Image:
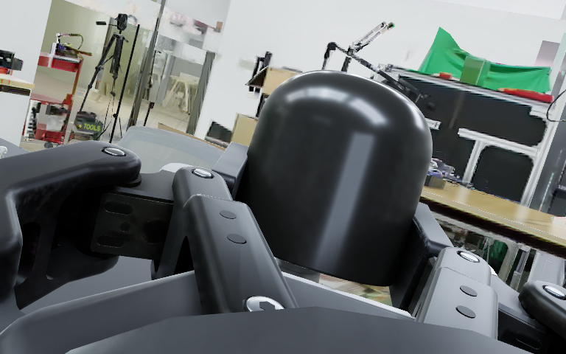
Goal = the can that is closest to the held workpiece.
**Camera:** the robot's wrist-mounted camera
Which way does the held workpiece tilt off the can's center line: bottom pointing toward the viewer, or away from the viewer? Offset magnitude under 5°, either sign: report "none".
Toward
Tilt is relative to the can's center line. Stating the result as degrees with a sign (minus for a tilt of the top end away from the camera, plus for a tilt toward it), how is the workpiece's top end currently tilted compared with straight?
-8°
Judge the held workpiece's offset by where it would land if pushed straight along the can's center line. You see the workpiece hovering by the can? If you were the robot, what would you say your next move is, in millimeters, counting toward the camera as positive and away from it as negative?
-2.8 mm
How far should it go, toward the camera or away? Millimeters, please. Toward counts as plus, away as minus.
-2.8 mm
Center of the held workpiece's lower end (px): (306, 253)
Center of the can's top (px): (294, 263)
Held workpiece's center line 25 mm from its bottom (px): (332, 173)
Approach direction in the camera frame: [-0.27, 0.95, 0.14]
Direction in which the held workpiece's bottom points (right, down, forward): [-0.30, 0.95, 0.01]
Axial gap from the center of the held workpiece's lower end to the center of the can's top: 5.0 mm
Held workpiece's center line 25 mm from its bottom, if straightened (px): (331, 173)
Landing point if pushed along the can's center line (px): (302, 269)
